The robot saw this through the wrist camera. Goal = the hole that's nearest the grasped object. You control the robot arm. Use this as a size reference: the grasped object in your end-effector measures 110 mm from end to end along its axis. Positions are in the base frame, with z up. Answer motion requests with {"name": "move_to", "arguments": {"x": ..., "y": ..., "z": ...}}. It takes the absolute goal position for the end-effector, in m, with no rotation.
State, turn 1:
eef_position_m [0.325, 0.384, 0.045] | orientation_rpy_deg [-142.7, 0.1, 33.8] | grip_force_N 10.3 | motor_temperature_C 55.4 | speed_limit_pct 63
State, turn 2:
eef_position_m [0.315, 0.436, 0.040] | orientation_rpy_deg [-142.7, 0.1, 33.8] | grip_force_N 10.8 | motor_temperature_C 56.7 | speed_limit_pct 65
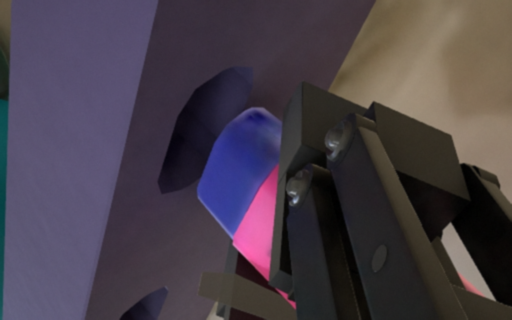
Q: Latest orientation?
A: [-142.7, 0.1, 33.8]

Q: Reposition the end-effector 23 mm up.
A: {"name": "move_to", "arguments": {"x": 0.315, "y": 0.436, "z": 0.063}}

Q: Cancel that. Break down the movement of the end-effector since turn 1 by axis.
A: [-0.010, 0.052, -0.005]
